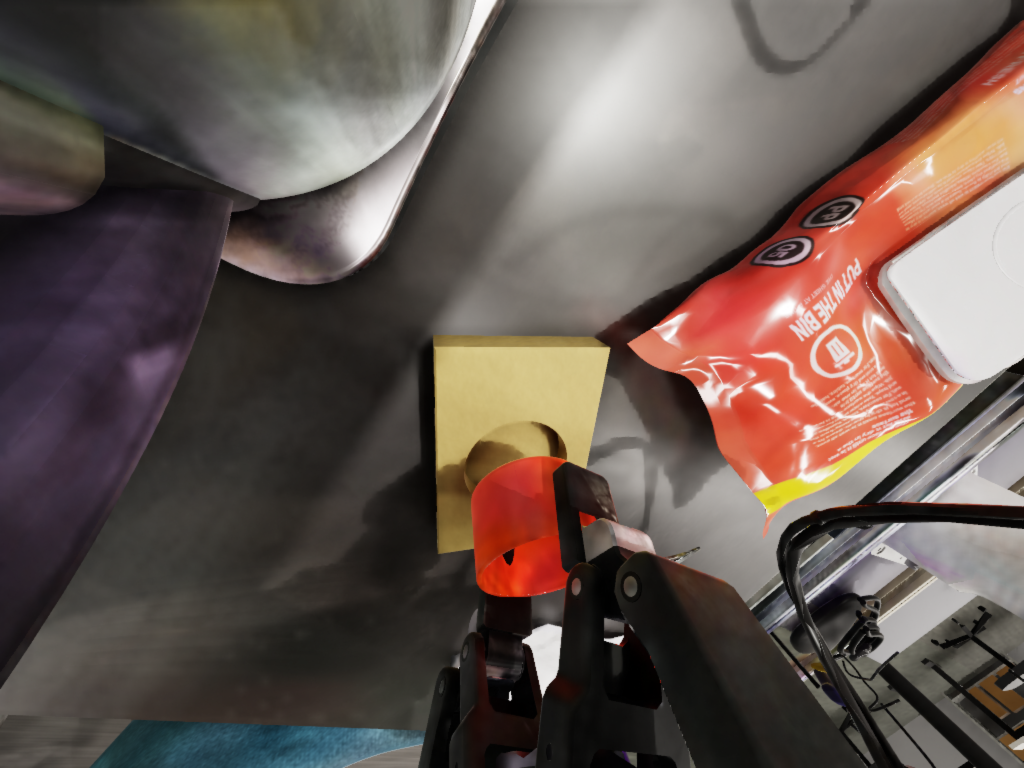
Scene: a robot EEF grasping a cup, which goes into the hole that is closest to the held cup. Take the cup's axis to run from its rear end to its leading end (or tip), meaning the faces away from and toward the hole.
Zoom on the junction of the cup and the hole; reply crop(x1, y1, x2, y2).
crop(410, 330, 670, 590)
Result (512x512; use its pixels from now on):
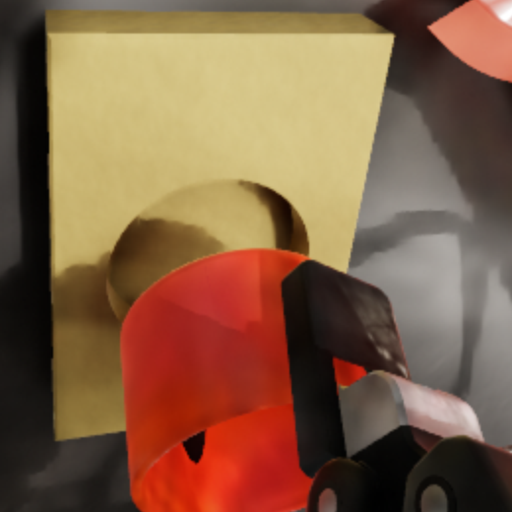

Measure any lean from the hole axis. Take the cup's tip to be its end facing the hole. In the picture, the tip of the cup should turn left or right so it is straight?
left

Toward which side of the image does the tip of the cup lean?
Right

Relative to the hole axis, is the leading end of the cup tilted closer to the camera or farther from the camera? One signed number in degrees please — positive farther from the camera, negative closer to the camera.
-13.3
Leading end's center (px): (229, 313)
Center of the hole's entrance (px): (211, 270)
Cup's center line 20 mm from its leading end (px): (251, 397)
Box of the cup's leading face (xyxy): [122, 242, 332, 372]
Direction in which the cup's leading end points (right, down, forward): [-0.19, -0.62, 0.76]
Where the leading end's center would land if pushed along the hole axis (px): (212, 269)
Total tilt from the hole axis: 14.8 degrees
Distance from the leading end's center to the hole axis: 0.3 mm
